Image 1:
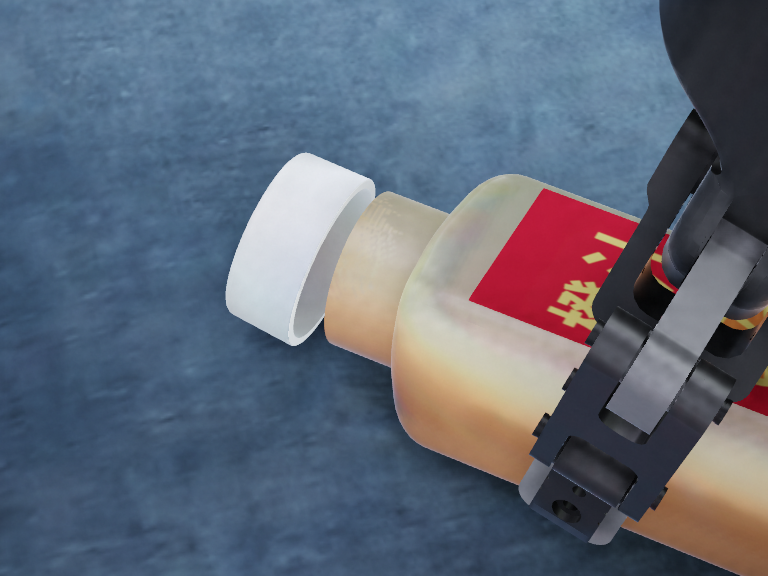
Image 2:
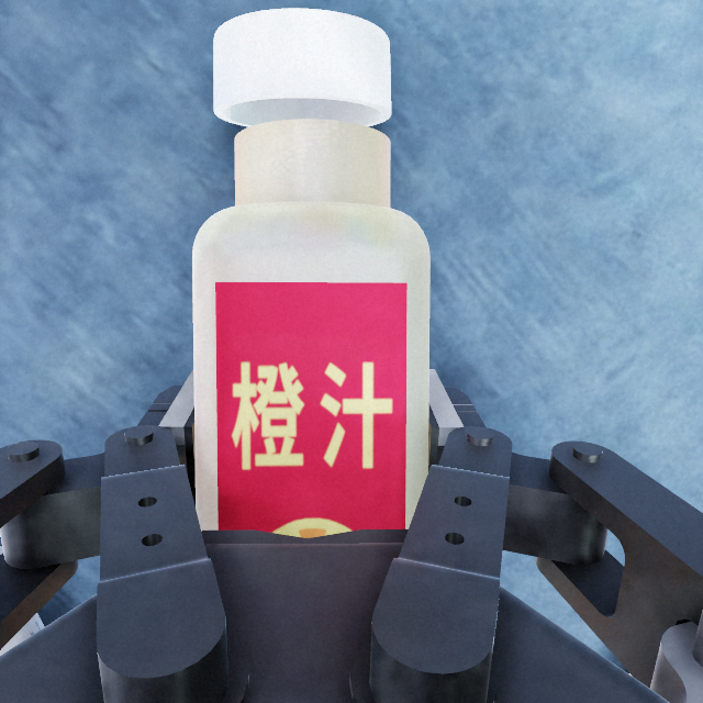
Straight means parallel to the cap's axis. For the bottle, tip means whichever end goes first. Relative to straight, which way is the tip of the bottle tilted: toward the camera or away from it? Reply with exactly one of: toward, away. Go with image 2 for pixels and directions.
away

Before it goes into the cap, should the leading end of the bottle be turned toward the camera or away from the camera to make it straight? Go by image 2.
toward

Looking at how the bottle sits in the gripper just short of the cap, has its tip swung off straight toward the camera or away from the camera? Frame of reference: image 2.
Its tip has swung 7° away from the camera.

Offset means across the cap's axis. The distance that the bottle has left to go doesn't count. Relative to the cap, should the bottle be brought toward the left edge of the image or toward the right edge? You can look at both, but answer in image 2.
It should be brought toward the left edge.

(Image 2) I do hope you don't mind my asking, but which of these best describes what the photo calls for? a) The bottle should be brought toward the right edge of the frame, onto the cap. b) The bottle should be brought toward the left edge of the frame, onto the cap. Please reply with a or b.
b
